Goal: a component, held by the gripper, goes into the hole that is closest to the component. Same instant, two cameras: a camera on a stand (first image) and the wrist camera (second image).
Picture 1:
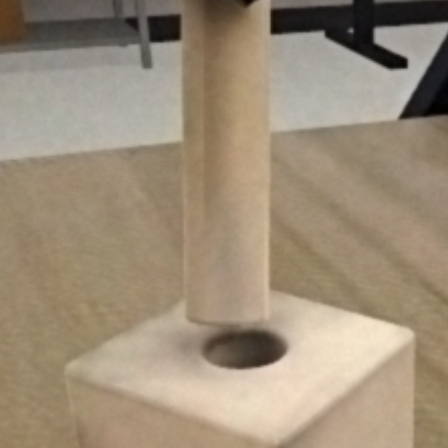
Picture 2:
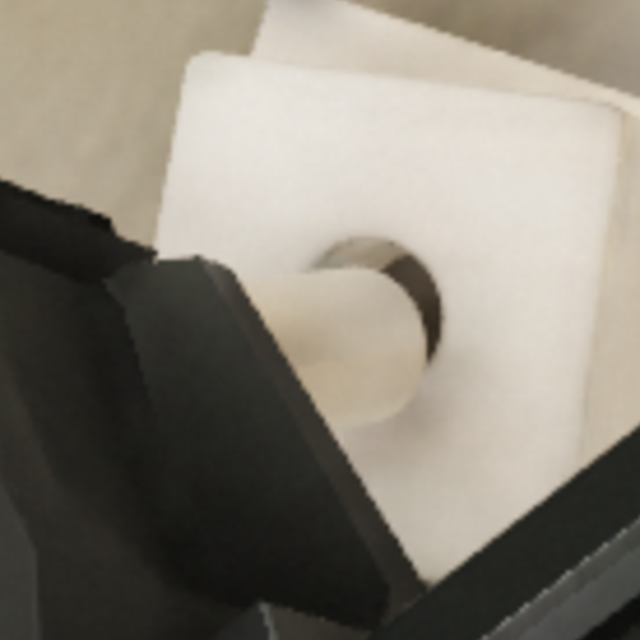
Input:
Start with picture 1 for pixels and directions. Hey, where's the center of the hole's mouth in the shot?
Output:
(245, 347)

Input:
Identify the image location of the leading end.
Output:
(227, 320)

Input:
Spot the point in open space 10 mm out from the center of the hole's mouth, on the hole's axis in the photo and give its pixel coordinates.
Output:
(239, 266)

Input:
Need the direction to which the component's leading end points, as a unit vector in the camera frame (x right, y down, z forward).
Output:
[-0.04, 0.98, 0.22]

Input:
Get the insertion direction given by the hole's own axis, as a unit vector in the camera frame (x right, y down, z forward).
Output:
[-0.02, 0.86, 0.51]

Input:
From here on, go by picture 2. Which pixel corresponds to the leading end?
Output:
(363, 344)

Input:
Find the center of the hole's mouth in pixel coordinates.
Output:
(367, 315)

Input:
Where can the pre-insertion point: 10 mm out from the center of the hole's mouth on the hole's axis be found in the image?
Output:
(329, 311)

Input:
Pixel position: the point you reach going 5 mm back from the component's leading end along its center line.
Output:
(321, 351)

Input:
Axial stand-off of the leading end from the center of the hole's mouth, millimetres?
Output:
3.2 mm

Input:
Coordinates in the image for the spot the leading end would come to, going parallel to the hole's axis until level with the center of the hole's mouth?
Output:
(375, 344)

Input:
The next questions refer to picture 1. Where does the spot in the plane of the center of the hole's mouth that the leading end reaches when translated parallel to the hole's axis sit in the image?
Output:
(229, 346)

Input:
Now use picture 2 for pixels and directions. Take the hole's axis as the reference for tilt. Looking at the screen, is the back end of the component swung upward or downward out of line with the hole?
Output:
downward

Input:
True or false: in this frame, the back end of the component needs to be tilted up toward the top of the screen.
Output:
True

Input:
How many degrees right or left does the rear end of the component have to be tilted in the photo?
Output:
17° right.

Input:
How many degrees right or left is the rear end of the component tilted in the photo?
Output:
17° left.

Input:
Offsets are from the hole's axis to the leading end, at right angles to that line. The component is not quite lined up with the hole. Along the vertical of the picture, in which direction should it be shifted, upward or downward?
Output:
Upward

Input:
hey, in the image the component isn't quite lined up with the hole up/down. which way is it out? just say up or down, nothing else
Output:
down

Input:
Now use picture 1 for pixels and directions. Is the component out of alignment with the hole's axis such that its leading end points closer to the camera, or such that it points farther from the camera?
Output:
closer

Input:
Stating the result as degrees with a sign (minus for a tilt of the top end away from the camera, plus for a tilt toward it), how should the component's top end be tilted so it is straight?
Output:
+18°
